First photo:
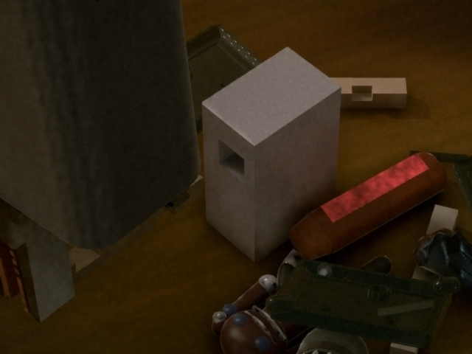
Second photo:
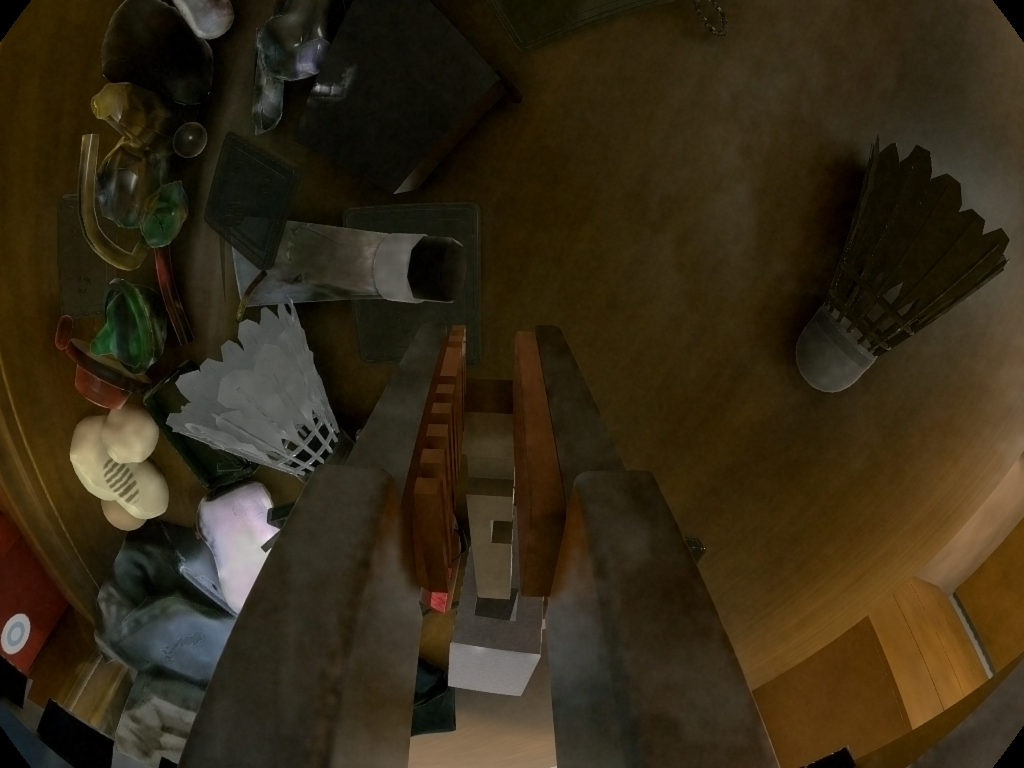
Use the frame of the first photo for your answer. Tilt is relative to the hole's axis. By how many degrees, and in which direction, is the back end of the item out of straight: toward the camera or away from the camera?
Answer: 10.8°, toward the camera
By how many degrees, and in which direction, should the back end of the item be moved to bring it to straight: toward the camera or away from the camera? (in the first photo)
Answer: 10.8°, away from the camera
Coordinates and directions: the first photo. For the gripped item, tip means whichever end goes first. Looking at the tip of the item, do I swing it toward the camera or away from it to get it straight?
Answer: Toward
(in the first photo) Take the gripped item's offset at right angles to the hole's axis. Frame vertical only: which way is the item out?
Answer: Toward the top
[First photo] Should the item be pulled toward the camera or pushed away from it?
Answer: pushed
